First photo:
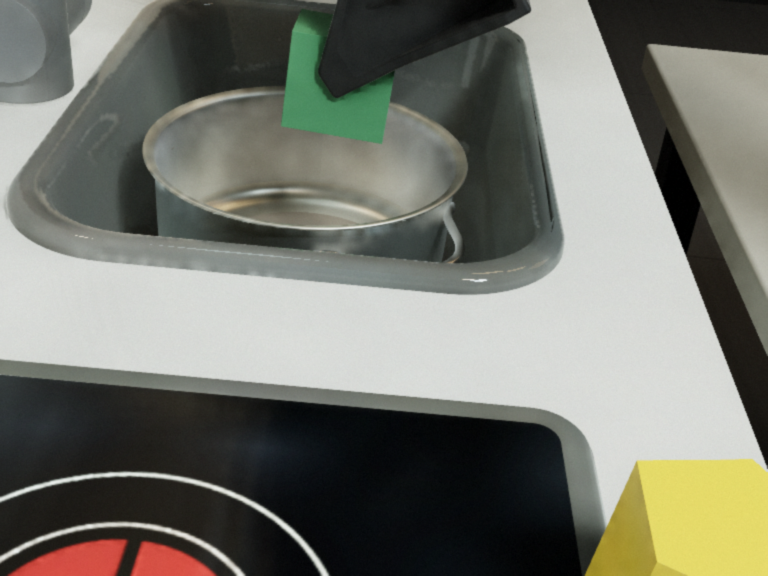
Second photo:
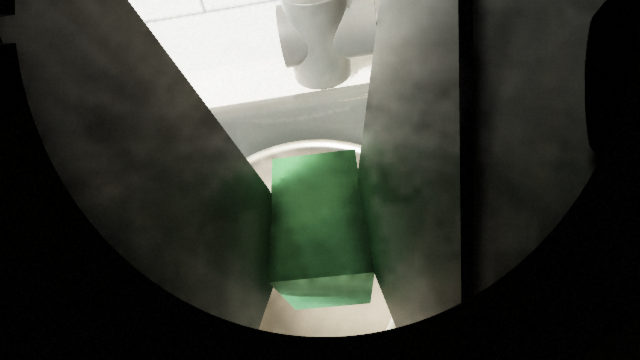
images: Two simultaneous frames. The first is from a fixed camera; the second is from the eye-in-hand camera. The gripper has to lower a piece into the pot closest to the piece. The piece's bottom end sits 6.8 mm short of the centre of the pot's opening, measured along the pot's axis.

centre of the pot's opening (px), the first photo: [307, 147]
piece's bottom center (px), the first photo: [335, 121]
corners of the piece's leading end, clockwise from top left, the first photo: [290, 100], [386, 117], [382, 144], [280, 126]
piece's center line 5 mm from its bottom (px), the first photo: [336, 109]
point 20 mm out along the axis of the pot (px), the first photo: [310, 98]
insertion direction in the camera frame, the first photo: [-0.08, 0.84, 0.54]
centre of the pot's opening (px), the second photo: [301, 242]
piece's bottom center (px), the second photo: [328, 253]
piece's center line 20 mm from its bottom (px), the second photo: [322, 232]
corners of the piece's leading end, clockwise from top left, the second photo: [293, 212], [355, 205], [370, 303], [295, 310]
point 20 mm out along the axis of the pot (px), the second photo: [292, 219]
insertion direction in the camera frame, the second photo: [0.13, 0.60, 0.79]
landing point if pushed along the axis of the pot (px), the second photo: [330, 260]
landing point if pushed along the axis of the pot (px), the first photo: [334, 137]

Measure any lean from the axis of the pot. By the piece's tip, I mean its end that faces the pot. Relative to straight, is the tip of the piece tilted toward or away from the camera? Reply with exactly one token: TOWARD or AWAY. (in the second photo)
AWAY

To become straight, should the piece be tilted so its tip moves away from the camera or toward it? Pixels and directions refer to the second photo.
It should be tilted so its tip moves toward the camera.

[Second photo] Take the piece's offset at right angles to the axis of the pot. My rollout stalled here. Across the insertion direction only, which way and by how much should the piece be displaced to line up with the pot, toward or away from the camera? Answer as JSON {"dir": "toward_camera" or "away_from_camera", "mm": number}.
{"dir": "away_from_camera", "mm": 11.4}

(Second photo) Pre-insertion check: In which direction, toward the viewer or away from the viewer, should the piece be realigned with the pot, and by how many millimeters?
Away from the viewer, 11.4 mm

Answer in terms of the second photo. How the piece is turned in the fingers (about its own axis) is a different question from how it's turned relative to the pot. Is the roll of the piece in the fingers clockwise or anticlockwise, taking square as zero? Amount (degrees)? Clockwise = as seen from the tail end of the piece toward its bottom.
clockwise, 1 degree
